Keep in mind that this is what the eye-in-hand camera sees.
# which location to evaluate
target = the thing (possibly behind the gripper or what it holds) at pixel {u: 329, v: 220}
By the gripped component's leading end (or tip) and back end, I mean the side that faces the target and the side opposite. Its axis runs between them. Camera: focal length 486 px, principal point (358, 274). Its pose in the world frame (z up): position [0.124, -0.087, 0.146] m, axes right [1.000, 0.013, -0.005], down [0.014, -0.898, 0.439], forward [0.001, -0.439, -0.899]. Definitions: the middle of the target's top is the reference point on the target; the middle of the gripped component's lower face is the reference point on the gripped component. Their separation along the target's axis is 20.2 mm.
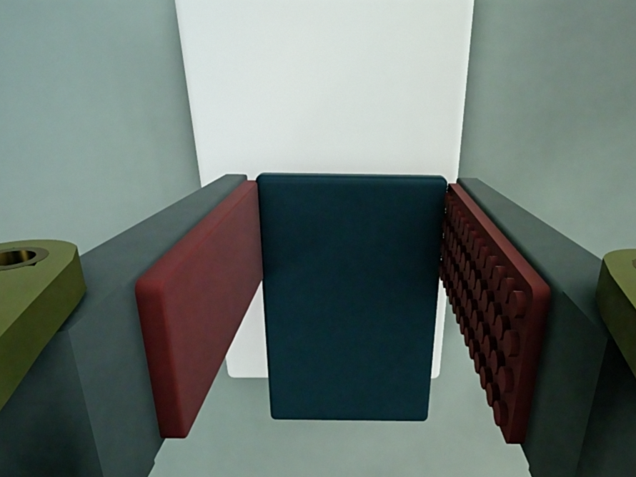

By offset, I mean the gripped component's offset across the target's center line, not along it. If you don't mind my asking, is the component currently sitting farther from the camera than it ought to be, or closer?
farther
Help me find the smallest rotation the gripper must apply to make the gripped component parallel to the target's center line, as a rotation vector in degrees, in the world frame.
[4, 0, 0]
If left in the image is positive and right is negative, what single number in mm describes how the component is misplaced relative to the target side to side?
-7.3 mm
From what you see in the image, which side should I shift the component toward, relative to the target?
The left
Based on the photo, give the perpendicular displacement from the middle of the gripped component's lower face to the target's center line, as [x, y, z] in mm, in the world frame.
[-6.0, 13.6, 0.0]
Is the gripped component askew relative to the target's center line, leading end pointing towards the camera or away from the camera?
away
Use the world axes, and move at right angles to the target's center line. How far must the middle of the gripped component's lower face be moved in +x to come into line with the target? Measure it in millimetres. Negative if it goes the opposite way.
-6.0
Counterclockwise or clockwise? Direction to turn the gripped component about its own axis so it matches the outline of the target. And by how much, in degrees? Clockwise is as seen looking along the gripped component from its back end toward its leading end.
1 degree counterclockwise
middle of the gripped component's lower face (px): (350, 303)
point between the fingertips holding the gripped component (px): (351, 230)
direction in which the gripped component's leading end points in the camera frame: [0.00, -0.38, 0.93]
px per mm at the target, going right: 3.8
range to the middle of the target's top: 12.9 cm
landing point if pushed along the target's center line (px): (352, 267)
